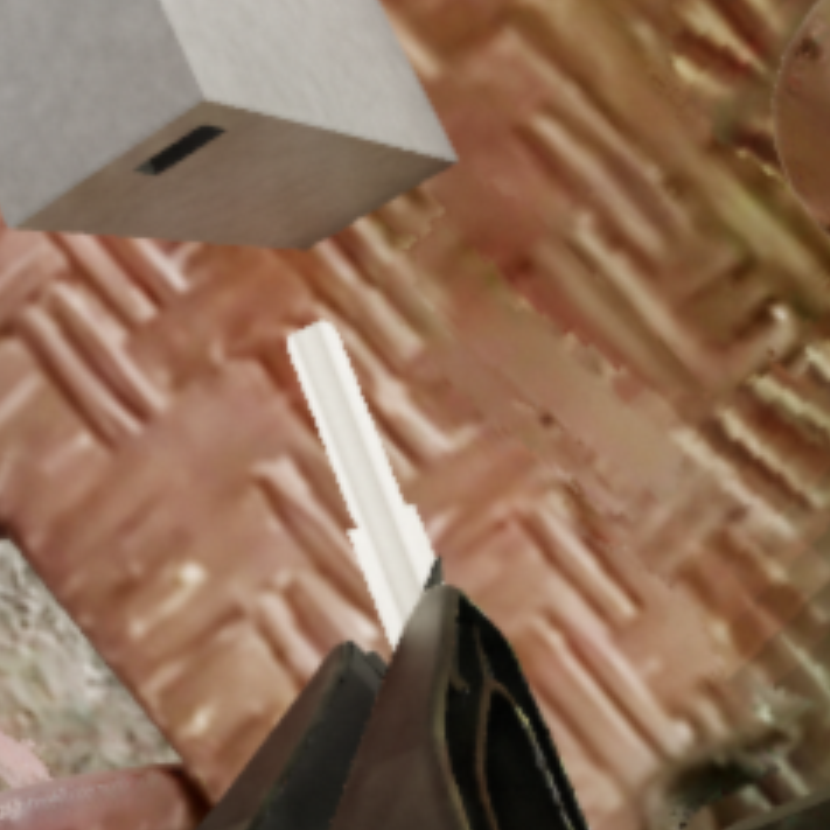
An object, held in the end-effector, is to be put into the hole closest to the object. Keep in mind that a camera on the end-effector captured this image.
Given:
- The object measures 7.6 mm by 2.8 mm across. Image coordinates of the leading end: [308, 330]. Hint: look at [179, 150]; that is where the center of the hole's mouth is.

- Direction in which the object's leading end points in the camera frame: [-0.35, -0.91, 0.23]
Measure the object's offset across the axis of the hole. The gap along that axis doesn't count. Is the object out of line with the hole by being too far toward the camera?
No
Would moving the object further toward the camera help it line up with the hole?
Yes
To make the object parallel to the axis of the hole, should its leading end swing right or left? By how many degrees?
Left, 3°
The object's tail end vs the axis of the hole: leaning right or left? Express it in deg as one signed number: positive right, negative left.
-3
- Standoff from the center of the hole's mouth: 25.3 mm
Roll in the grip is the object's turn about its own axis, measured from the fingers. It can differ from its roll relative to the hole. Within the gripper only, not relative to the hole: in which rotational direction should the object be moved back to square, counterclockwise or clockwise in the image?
Counterclockwise
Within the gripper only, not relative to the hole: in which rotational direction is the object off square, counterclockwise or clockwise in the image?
Clockwise
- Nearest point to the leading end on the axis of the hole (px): [266, 342]
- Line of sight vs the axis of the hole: 71°
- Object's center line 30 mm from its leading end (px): [400, 568]
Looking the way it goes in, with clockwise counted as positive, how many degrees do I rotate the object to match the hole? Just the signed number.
-11
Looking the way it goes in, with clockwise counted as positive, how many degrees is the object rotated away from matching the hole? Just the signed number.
+11
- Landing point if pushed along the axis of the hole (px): [222, 142]
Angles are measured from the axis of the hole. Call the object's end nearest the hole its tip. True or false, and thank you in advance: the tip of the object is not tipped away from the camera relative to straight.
False
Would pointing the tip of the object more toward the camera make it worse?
No
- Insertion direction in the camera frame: [-0.41, -0.91, 0.10]
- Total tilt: 8°
